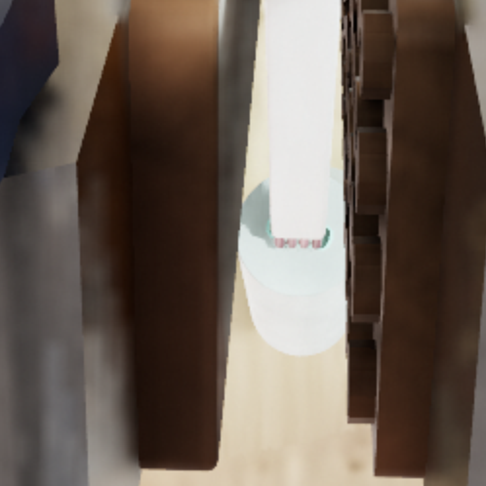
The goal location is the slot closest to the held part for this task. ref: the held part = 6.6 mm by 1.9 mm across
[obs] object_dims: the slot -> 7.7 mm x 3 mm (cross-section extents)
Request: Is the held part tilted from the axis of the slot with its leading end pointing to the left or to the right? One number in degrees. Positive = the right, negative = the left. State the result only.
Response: -0.7

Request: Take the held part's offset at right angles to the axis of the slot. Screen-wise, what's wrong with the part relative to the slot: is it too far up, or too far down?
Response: It's too far down on the screen.

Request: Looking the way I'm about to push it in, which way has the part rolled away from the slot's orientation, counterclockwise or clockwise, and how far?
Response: Counterclockwise, 12.9°.

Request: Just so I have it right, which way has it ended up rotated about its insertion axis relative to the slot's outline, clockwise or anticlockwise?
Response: Anticlockwise

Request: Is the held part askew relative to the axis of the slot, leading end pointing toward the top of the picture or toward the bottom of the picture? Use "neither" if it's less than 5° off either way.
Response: down

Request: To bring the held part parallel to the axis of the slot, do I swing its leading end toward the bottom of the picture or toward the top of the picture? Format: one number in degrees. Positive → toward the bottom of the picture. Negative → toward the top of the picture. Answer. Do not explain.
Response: -6.7

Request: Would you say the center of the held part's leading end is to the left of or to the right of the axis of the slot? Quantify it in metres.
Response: left, 0.0002 m
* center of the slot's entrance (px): [299, 231]
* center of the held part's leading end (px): [298, 244]
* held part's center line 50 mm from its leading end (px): [301, 74]
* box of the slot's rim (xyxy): [269, 214, 329, 248]
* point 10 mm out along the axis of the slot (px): [299, 213]

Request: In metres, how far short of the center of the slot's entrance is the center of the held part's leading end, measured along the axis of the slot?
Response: Unclear when looking along the axis: about 0.0000 to 0.0070 m. A look from the side would help.
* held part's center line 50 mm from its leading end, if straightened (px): [294, 133]
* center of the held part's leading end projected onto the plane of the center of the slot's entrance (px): [298, 248]
